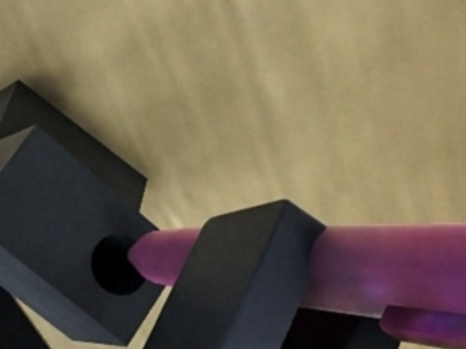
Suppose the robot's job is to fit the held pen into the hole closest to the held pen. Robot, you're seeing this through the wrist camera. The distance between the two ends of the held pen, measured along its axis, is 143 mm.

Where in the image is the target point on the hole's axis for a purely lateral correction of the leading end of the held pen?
(124,264)

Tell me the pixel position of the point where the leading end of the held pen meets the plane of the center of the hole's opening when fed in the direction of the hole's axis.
(129,255)

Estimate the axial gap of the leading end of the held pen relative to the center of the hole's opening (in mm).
2 mm

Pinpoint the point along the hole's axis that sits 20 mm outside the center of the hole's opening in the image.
(169,261)

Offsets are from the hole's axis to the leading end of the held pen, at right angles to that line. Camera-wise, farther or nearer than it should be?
Farther

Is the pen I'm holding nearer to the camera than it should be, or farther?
It's farther than it should be.

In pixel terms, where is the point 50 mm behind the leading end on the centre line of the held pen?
(252,263)

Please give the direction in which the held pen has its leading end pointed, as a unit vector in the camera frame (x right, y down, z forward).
[-0.37, 0.01, 0.93]

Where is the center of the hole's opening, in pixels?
(120,264)

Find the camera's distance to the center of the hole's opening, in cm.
18.5 cm

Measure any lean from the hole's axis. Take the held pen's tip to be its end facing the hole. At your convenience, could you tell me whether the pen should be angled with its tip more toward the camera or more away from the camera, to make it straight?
Toward

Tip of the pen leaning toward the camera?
No

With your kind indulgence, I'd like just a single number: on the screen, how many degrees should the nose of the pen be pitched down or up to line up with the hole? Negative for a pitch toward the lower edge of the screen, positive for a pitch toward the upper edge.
-3°

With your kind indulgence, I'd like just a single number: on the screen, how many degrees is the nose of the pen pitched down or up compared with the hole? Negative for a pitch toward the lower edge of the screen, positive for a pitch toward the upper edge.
+3°

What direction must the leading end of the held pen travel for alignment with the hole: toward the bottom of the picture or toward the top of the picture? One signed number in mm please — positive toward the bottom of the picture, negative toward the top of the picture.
2

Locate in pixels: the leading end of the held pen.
(134,255)
